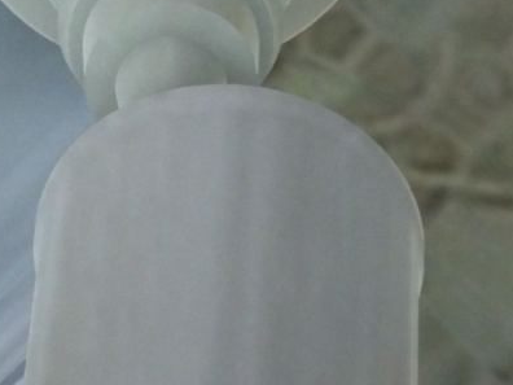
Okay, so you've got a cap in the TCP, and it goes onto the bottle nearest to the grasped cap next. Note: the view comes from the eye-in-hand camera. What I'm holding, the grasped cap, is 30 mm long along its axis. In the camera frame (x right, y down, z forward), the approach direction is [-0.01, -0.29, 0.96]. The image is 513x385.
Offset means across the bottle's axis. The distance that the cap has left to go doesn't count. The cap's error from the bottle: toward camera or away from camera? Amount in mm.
Away from camera, 2.0 mm.
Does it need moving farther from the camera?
No.
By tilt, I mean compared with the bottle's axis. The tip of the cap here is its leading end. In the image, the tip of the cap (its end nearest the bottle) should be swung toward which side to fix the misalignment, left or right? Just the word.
left
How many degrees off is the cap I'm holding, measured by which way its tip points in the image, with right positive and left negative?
4°
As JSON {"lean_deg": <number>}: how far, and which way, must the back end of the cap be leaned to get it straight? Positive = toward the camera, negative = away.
{"lean_deg": 6}
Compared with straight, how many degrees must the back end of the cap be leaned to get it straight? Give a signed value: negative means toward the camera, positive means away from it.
-6°
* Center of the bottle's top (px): (171, 126)
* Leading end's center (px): (228, 242)
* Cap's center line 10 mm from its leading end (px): (222, 354)
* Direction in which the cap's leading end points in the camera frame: [0.05, -0.39, 0.92]
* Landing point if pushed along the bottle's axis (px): (225, 150)
